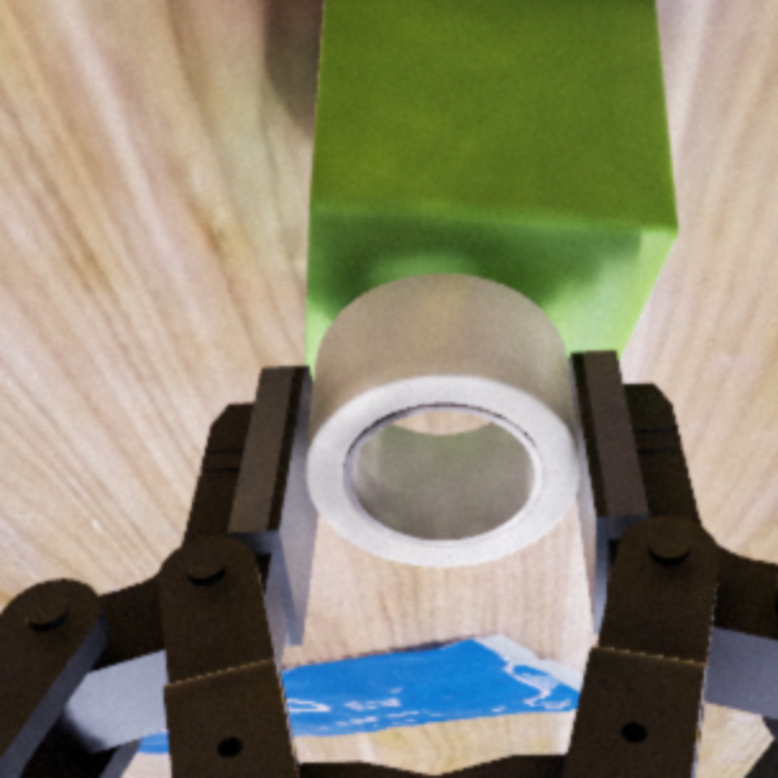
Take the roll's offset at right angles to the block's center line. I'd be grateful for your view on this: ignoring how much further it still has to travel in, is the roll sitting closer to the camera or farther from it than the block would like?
closer
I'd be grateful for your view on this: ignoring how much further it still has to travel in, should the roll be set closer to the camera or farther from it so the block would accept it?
farther
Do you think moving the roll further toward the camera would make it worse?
Yes
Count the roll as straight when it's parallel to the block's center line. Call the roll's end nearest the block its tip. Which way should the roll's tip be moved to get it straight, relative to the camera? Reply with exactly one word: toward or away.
toward
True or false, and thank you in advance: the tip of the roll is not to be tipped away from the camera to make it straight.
True
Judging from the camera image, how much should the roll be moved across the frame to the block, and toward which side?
5 mm toward the right
